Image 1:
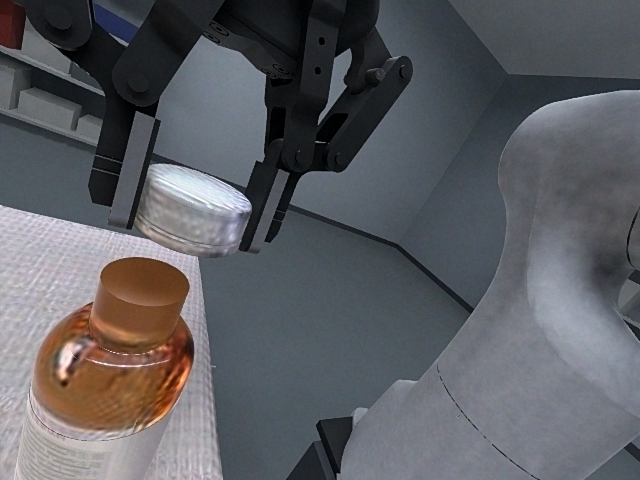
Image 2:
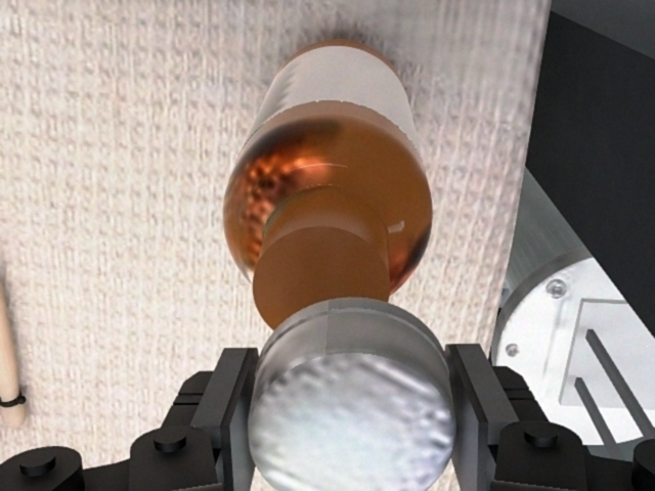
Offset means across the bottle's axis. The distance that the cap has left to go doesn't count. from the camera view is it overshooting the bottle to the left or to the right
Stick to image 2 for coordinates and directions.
to the right
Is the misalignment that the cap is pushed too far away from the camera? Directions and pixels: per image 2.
Yes
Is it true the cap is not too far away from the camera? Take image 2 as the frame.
No
